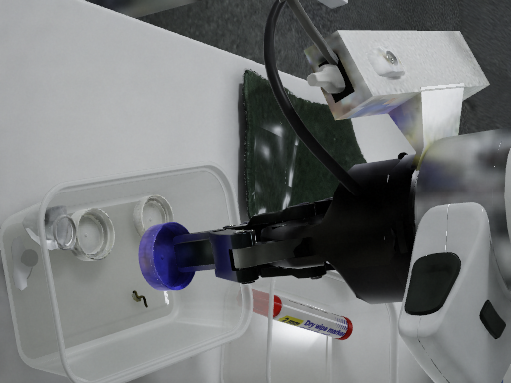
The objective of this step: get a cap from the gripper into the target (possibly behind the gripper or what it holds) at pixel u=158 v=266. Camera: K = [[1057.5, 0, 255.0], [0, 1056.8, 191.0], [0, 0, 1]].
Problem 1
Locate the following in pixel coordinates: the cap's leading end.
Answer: (160, 257)
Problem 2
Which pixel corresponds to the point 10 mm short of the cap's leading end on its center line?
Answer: (173, 256)
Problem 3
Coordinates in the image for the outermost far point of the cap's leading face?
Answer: (182, 255)
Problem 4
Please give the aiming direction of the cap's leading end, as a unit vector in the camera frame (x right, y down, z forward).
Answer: [-0.80, 0.12, 0.59]
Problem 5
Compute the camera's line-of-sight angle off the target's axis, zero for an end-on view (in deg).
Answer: 48 degrees
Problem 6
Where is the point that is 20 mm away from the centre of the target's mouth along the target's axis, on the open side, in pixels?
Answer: (184, 264)
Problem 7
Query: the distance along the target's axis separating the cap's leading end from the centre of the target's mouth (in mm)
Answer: 3.5 mm
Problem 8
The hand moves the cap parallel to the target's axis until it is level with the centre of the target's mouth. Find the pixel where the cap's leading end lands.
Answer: (156, 258)
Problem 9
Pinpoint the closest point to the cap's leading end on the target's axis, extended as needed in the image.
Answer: (162, 266)
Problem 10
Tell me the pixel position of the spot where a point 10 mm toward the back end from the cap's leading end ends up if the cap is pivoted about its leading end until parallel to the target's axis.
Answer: (173, 256)
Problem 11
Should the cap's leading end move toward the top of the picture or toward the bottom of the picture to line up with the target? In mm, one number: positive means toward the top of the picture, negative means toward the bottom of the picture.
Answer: -5.2
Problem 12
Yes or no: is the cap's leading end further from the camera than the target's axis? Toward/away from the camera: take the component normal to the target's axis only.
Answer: No
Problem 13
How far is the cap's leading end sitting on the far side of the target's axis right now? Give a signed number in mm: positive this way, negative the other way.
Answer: -1.4
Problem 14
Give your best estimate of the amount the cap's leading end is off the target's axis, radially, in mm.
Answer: 5.3 mm
